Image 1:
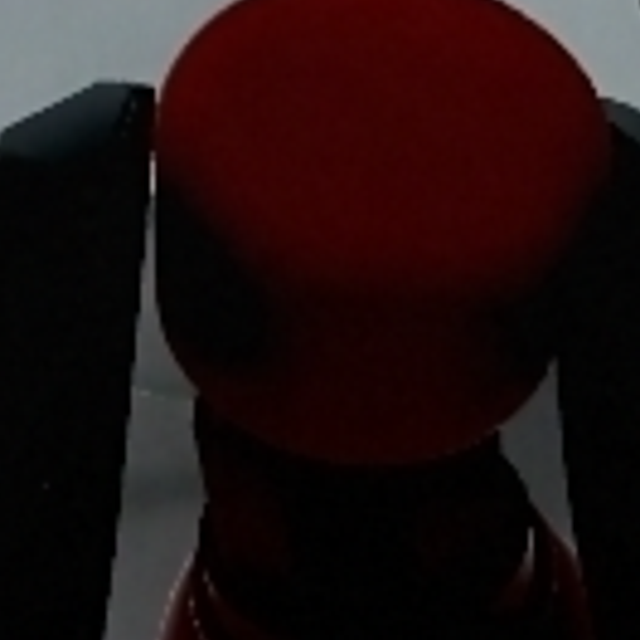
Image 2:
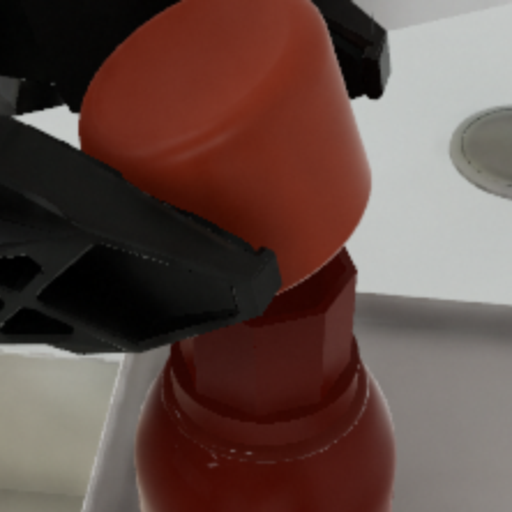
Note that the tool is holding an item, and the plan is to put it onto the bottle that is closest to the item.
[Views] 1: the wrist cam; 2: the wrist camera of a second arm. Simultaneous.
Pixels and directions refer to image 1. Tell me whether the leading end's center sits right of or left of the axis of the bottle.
right

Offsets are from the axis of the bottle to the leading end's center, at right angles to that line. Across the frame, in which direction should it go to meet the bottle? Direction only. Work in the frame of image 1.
left

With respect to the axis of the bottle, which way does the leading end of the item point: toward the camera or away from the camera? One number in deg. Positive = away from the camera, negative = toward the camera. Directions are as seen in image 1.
18.6

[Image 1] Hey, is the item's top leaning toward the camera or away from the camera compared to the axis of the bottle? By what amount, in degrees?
toward, 18.6°

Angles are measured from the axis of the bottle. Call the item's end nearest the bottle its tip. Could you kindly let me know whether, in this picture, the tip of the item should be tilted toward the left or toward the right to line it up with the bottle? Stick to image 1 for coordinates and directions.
The tip should be tilted toward the right.

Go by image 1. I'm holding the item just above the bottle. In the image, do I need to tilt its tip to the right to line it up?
Yes
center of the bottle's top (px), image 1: (344, 373)
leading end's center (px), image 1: (356, 291)
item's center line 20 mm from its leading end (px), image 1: (386, 104)
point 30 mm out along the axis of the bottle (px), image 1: (296, 24)
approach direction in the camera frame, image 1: [0.15, 0.85, 0.51]
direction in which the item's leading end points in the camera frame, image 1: [-0.03, 0.65, 0.76]
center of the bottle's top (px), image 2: (265, 264)
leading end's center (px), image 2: (257, 218)
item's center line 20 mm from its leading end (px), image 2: (190, 65)
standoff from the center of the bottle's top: 8 mm
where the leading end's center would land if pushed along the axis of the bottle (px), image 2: (258, 272)
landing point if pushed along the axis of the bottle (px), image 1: (366, 372)

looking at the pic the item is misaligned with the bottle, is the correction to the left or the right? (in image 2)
to the right

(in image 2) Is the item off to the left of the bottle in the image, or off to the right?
It's off to the left.
